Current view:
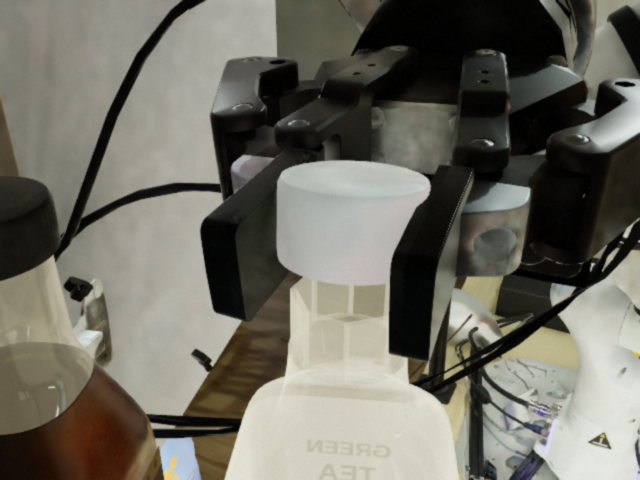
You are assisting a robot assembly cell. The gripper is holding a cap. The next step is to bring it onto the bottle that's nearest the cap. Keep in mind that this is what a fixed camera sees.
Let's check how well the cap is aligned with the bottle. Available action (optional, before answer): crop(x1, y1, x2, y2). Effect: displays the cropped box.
crop(260, 130, 470, 340)
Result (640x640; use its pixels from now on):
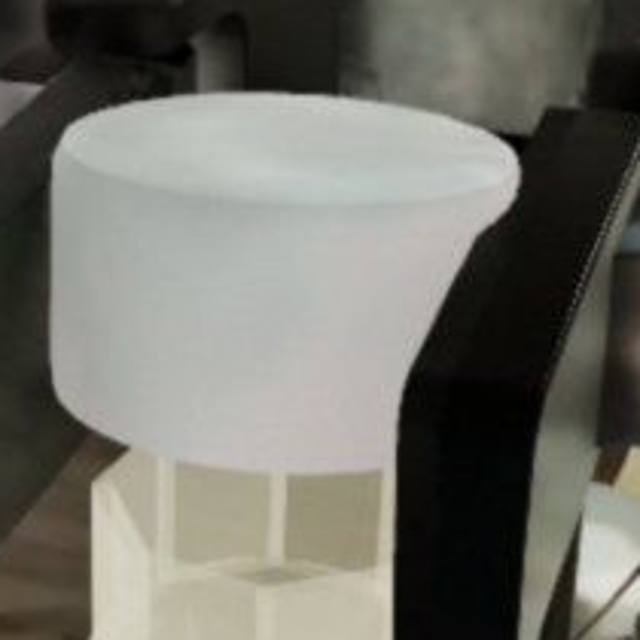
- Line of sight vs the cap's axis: 69°
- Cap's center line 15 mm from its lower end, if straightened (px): (283, 175)
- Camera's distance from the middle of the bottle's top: 12.4 cm
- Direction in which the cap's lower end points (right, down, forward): [-0.03, 0.94, 0.34]
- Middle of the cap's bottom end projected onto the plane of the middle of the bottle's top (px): (272, 476)
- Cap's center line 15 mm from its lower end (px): (288, 166)
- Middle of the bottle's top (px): (274, 494)
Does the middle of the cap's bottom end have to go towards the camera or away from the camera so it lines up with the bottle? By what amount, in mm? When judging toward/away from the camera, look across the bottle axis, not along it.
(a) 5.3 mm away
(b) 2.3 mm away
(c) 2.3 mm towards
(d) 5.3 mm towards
c
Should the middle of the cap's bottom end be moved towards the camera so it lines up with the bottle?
Yes
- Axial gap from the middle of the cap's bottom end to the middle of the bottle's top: 7.4 mm
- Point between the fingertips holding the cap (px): (154, 511)
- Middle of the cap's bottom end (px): (276, 382)
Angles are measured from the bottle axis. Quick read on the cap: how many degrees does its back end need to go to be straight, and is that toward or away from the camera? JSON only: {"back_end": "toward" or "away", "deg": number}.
{"back_end": "toward", "deg": 7}
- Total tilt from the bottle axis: 7°
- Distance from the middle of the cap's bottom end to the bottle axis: 2.3 mm
